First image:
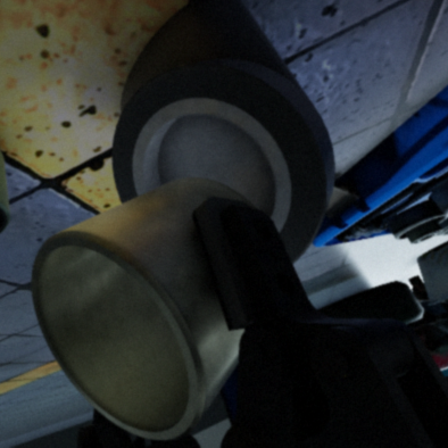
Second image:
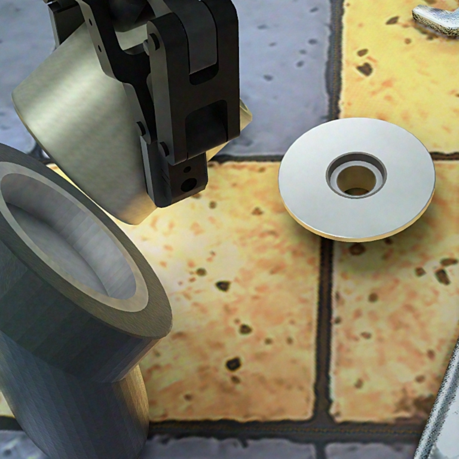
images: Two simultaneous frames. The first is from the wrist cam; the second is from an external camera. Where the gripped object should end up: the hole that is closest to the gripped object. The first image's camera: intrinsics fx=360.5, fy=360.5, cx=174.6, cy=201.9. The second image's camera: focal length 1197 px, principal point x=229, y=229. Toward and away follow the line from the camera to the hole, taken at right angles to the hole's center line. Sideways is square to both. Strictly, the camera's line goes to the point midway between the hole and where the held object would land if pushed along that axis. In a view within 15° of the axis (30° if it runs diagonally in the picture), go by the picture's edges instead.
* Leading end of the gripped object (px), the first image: x=205, y=255
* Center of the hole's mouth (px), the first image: x=203, y=186
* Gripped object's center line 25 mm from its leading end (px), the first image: x=171, y=283
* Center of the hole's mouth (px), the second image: x=70, y=235
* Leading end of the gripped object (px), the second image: x=75, y=159
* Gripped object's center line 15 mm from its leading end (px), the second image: x=103, y=132
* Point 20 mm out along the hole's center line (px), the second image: x=102, y=200
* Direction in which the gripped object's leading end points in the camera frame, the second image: [-0.73, 0.67, 0.13]
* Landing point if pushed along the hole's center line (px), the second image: x=26, y=212
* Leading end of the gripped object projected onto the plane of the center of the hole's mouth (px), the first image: x=229, y=225

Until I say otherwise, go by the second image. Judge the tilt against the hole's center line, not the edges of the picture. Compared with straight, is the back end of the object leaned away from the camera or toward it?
Away from the camera

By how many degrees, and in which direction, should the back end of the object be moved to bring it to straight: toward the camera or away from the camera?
6°, toward the camera

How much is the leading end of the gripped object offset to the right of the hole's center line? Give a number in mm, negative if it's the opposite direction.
-18

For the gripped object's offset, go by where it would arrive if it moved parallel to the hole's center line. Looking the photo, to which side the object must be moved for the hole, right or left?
Right

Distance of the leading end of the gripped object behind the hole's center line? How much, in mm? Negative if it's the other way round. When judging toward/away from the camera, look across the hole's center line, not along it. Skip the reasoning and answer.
-14

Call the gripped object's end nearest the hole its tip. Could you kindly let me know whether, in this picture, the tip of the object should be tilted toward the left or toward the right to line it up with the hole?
The tip should be tilted toward the right.

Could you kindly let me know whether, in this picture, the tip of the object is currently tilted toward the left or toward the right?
The tip is tilted toward the left.

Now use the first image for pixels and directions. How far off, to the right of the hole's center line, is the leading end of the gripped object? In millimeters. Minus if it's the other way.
22

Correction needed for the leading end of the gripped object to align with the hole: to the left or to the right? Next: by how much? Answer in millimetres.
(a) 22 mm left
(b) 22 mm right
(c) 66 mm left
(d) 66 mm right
a
